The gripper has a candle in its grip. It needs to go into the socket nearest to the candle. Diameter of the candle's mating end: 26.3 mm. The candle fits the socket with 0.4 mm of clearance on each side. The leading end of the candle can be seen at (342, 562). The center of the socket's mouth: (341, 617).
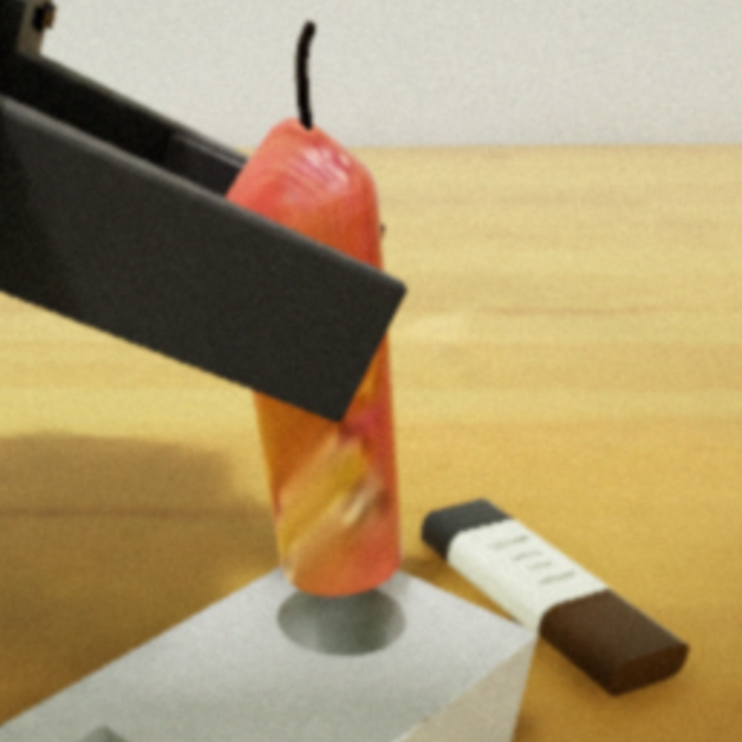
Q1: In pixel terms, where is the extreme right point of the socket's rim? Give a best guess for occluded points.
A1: (406, 621)
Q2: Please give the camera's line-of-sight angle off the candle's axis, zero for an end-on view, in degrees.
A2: 58 degrees
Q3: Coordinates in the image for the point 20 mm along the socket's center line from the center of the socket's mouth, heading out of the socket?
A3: (348, 532)
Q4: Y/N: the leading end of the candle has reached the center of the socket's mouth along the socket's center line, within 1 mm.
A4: no
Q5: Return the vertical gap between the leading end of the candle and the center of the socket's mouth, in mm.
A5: 6 mm
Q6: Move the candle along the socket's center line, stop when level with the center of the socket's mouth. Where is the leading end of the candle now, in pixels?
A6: (340, 586)
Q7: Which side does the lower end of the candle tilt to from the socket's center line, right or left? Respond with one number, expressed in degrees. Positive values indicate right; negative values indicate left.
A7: 9
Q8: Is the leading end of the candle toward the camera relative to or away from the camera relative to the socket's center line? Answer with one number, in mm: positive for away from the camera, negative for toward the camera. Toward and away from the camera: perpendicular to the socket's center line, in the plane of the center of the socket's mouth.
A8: 12
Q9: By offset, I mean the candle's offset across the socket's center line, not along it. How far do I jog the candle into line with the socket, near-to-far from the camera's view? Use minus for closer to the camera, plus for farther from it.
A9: -12 mm
